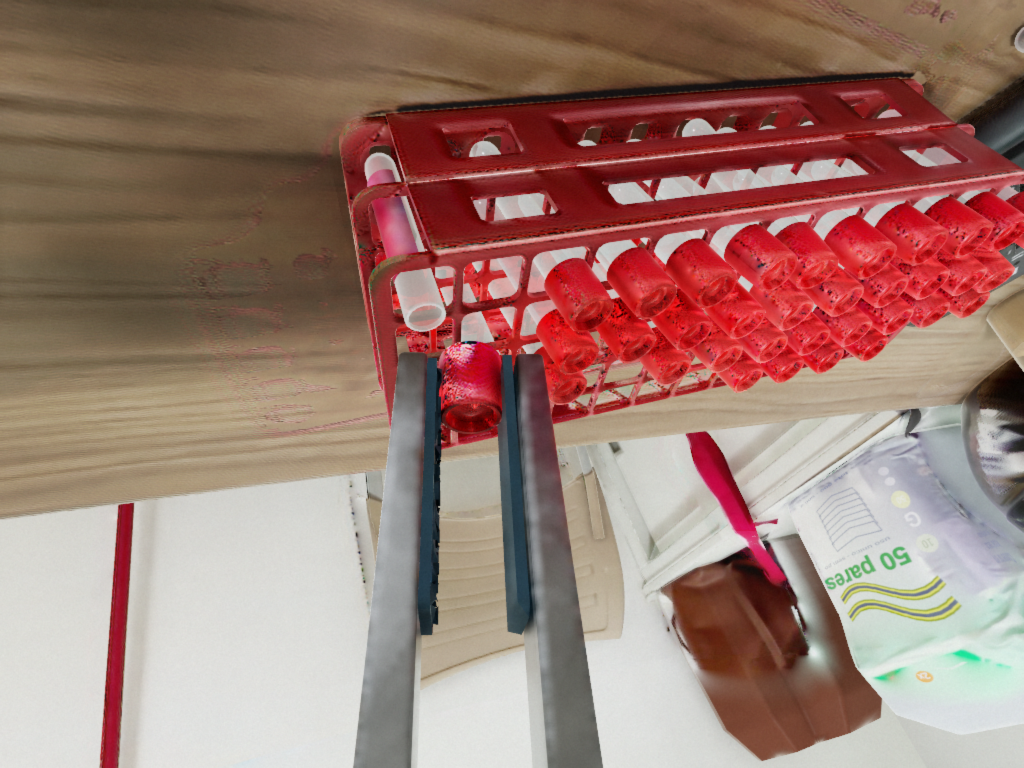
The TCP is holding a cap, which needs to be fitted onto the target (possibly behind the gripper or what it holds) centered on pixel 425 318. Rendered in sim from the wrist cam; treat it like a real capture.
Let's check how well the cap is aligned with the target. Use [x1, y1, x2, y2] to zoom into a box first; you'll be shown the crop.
[370, 170, 670, 470]
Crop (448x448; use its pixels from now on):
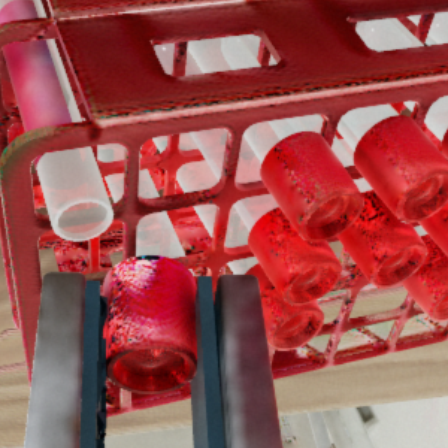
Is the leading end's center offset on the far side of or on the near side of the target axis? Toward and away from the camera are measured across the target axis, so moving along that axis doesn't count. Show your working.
Leading end at [149, 284], target at [83, 221]
Gap along the axis ≈ 24.3 mm
Pushed straight on, it lands at [113, 176]
Its miss has a component of 33.6 px to the near side
Scale that way ≈ 3.9 px/mm
Offset = 33.6 / 3.9 = 8.6 mm
=> Near side
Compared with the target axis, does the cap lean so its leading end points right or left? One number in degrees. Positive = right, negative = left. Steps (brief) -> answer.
Leading end at [149, 284]
10 mm back along its center line: [150, 335]
If it were straight, that would be at [167, 335]
The difference has a component of 15.9 px left
At about 6.66 px/mm, that's 15.9 / 6.66 = 2.4 mm
Its rear end leans asin(2.4 / 10) = 14° that way, so its leading end points right
=> 14
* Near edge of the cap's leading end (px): [142, 254]
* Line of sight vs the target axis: 48°
